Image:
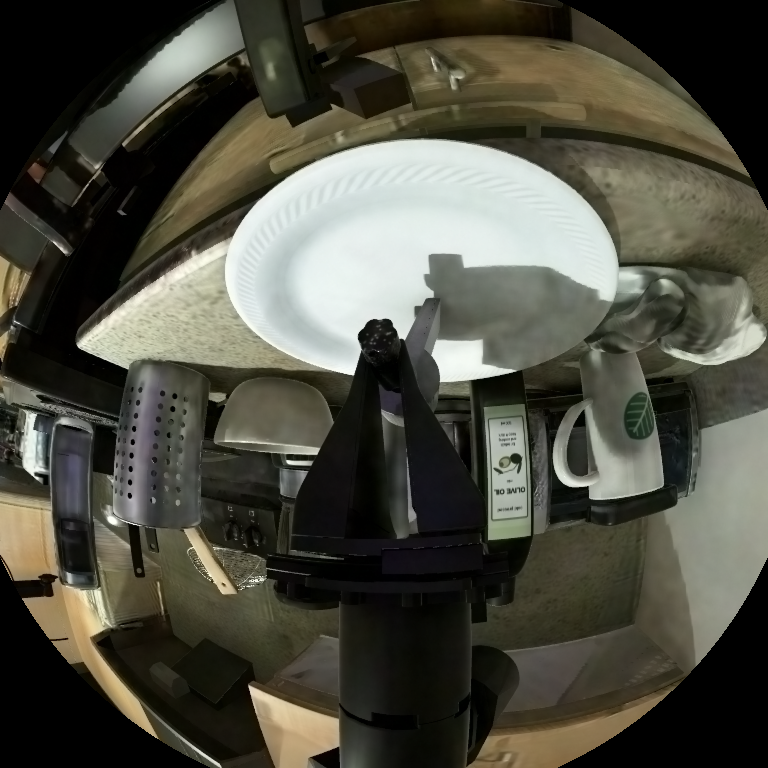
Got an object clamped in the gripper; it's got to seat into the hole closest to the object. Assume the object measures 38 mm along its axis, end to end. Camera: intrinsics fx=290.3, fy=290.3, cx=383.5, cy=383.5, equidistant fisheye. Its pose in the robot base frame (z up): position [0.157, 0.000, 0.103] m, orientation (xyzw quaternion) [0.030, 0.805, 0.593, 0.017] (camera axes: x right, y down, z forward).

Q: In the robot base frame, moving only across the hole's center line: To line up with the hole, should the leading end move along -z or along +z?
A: -z
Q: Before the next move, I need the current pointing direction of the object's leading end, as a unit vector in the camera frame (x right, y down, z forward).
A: [0.18, 0.39, 0.90]
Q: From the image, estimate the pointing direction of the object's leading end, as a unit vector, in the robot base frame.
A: [-0.11, 0.99, 0.10]
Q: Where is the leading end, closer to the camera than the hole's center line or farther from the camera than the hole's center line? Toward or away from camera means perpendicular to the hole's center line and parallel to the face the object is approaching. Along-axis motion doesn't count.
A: closer
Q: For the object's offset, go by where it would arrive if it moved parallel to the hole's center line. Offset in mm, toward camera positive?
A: 1.6 mm
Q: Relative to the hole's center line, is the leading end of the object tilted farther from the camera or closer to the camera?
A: closer
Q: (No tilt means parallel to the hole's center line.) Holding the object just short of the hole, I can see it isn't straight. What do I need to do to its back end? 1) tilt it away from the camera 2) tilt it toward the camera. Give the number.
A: 2
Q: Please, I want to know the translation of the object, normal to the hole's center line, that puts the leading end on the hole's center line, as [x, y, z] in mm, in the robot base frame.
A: [-3.6, -0.3, -2.8]
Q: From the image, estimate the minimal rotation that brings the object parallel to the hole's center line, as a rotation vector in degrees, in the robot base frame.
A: [-6, -1, -1]
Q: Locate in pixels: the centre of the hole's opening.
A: (401, 377)
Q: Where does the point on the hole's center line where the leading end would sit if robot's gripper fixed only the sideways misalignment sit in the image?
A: (399, 370)
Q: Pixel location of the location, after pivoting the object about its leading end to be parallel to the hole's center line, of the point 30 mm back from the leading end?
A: (382, 351)
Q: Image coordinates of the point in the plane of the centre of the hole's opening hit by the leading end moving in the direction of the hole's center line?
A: (394, 382)
